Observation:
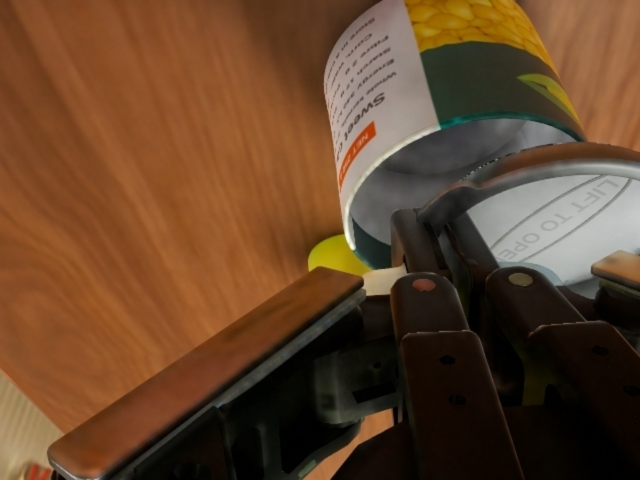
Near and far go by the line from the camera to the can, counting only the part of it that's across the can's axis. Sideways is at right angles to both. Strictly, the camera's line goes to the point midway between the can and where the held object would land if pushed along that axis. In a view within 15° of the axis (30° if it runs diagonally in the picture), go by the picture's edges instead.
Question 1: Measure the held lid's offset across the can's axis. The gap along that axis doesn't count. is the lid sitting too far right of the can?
yes

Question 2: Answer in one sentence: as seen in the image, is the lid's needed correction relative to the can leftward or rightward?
Its needed correction is leftward.

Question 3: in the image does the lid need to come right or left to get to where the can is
left

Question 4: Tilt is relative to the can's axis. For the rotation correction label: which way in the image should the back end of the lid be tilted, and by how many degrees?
Right, 7°
